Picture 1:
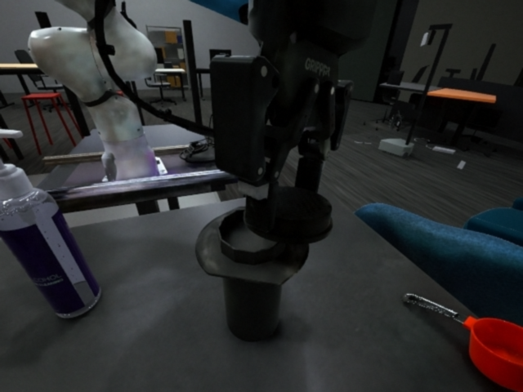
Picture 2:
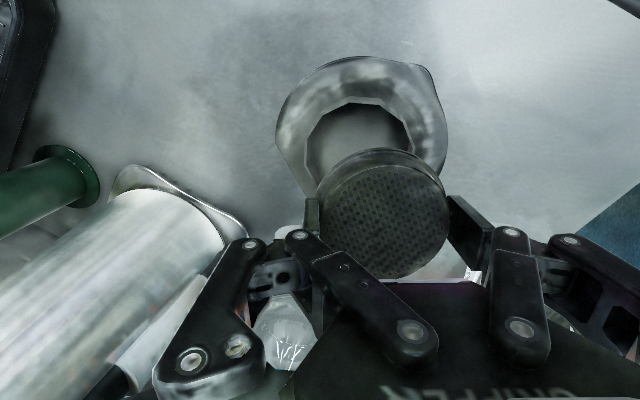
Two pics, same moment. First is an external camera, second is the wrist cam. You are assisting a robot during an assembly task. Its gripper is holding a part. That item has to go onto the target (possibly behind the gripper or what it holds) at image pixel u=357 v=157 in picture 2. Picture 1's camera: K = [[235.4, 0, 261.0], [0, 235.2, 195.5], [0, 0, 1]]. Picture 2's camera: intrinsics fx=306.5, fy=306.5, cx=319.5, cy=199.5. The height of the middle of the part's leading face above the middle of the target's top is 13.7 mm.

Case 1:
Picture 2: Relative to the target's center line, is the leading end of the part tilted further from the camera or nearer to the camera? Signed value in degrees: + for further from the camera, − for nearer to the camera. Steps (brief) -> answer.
Leading end at (377, 212)
10 mm back along its center line: (381, 220)
If it were straight, that would be at (378, 221)
The difference has a component of 0.4 px nearer to the camera
At about 1.64 px/mm, that's 0.4 / 1.64 = 0.2 mm
Its back end leans asin(0.2 / 10) = 1° that way, so its leading end points further from the camera
Answer: 1
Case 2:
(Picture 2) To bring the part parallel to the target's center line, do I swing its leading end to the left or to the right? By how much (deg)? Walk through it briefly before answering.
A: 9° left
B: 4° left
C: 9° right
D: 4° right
Leading end at (377, 212)
10 mm back along its center line: (381, 220)
If it were straight, that would be at (378, 221)
The difference has a component of 2.8 px to the right
At about 1.91 px/mm, that's 2.8 / 1.91 = 1.5 mm
Its back end leans asin(1.5 / 10) = 9° that way, so its leading end points to the left
Answer: C
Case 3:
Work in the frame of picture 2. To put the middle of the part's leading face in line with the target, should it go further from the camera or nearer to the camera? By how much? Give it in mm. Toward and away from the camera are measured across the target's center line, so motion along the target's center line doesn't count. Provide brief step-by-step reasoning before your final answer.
Picture 2: leading end at (377, 212), target at (357, 157)
Picture 1: leading end at (287, 219), target at (252, 227)
Let g be the gap along the axis, d the offset away from picture 2's camera, and s the offset to the right in picture 2
s ≈ 10.2 mm
In picture 2 it looks 30.4 mm out along the axis: 0.31 g + 0.95 d - 0.09 s = 30.4
In picture 1 it looks 6.0 mm out along the axis: 0.78 g - 0.35 d + 0.52 s = 6.0
Solving: g = 13.7 mm, d = 28.5 mm
Answer: Nearer, 28.5 mm
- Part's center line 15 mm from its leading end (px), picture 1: (289, 203)
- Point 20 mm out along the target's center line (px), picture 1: (252, 208)
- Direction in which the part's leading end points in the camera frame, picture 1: [-0.07, 0.92, 0.39]
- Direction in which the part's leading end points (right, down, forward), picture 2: [-0.02, -0.40, 0.92]
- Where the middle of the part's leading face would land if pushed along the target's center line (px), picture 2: (376, 201)
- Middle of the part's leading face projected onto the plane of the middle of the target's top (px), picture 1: (285, 232)
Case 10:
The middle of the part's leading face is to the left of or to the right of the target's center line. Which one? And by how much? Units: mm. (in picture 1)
Right, 29.9 mm
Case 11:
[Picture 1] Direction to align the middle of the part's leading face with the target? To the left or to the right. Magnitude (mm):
Left, 29.9 mm
